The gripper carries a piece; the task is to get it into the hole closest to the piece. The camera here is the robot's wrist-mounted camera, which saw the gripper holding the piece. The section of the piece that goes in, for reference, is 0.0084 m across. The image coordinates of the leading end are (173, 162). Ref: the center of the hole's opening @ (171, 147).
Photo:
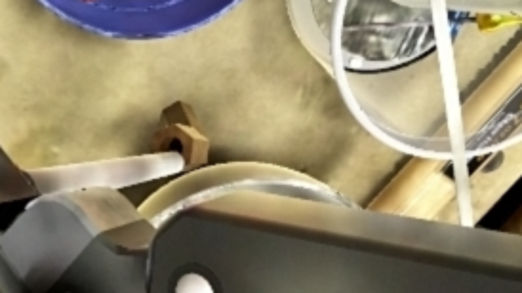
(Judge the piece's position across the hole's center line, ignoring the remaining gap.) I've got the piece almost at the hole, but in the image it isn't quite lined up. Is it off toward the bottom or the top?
bottom

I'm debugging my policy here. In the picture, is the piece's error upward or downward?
Downward

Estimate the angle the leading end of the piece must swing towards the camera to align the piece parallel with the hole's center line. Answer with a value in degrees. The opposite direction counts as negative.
1

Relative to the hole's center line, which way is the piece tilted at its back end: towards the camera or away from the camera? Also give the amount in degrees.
1 deg towards

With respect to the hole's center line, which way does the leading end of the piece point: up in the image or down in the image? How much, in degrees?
3 deg up

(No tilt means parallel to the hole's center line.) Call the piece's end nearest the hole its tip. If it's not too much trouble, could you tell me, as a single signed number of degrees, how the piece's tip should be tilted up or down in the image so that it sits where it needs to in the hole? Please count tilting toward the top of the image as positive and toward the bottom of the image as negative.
-3°
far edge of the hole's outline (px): (160, 147)
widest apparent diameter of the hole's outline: 24 px
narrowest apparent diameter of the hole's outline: 22 px
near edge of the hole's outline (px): (182, 148)
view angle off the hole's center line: 17 deg

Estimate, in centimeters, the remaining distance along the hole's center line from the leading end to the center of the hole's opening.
Hard to tell from this far: roughly 0.00 to 1.10 cm. A closer look would settle it.
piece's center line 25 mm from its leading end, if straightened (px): (152, 162)
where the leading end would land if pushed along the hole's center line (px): (174, 162)
